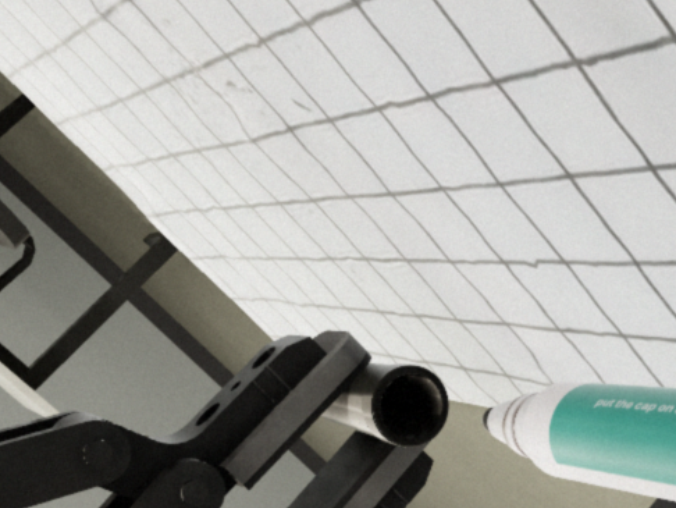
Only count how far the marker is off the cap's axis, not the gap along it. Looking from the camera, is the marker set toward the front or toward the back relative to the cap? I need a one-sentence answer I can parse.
It is set toward the back.
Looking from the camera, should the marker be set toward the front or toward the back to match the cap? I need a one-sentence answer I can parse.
It should be set toward the front.
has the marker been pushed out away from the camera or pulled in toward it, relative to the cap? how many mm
pushed out away from the camera, 7.9 mm
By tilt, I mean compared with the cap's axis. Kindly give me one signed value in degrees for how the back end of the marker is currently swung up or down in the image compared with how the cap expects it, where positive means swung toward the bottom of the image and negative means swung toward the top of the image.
-2°
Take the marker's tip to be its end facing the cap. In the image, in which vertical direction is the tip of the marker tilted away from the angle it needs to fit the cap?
Down
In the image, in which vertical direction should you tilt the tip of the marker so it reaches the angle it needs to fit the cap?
Up
